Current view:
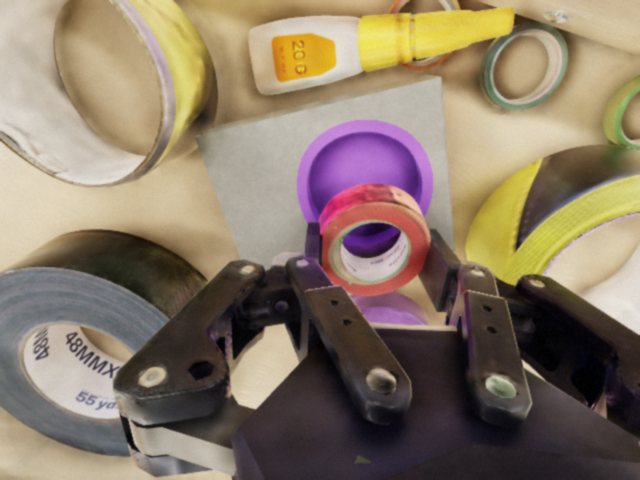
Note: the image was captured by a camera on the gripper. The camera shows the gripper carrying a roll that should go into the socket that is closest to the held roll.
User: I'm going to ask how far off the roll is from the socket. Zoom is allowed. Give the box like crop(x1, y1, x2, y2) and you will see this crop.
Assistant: crop(260, 60, 560, 360)
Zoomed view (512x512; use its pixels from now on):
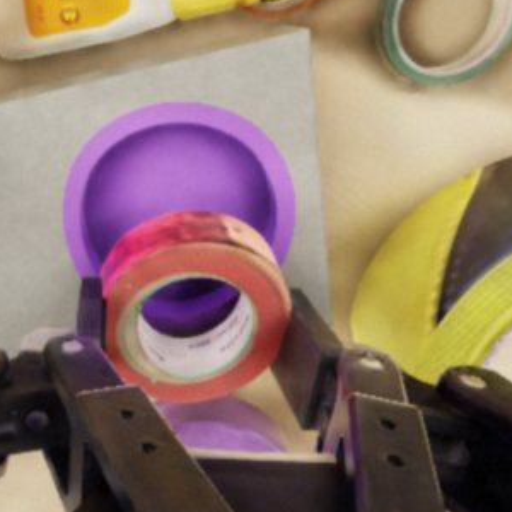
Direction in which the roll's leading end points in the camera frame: [0.00, -0.58, 0.81]
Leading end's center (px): [186, 293]
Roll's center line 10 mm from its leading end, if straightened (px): [188, 309]

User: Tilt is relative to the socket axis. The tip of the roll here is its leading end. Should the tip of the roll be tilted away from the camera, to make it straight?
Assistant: Yes

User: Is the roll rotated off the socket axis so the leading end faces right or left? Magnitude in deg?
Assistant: 2° left

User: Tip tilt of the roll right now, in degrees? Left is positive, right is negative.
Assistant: +2°

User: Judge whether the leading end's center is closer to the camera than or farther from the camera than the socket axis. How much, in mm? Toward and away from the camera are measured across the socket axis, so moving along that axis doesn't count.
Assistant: 18 mm farther

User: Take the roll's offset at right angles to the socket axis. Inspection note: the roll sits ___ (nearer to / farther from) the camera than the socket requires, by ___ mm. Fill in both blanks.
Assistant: Farther from, 18 mm
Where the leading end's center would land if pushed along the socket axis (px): [185, 285]
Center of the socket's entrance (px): [175, 227]
